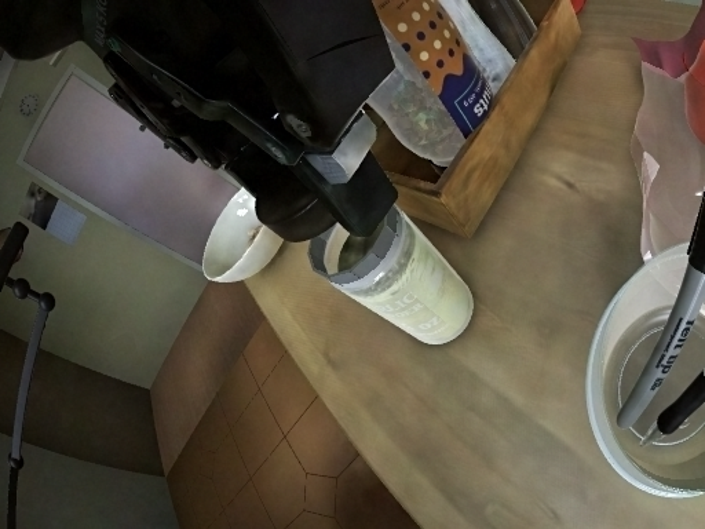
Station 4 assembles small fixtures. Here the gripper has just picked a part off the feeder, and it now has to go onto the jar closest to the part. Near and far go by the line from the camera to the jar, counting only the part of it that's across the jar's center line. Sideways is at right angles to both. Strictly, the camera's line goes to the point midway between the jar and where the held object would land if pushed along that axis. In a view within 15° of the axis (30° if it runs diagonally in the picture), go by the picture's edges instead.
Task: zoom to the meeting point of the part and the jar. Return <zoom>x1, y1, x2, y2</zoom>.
<zoom>240, 90, 460, 310</zoom>
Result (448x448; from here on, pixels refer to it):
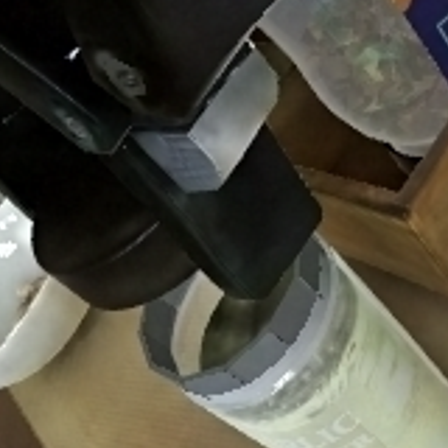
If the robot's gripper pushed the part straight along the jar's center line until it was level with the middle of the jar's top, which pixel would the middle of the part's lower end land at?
(236, 257)
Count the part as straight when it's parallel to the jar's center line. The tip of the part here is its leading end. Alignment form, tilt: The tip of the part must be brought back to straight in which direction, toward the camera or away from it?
The tip must be brought back 1.8° toward the camera.
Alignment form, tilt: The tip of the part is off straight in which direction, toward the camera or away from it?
The tip is off straight by 1.8° away from the camera.
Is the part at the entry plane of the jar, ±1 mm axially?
no
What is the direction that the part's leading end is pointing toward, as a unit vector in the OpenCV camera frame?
[0.58, 0.45, 0.68]
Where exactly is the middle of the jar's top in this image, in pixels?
(213, 284)
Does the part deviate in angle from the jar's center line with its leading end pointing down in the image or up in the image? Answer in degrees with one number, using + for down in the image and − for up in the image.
2.5
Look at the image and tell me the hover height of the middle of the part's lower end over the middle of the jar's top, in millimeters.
23
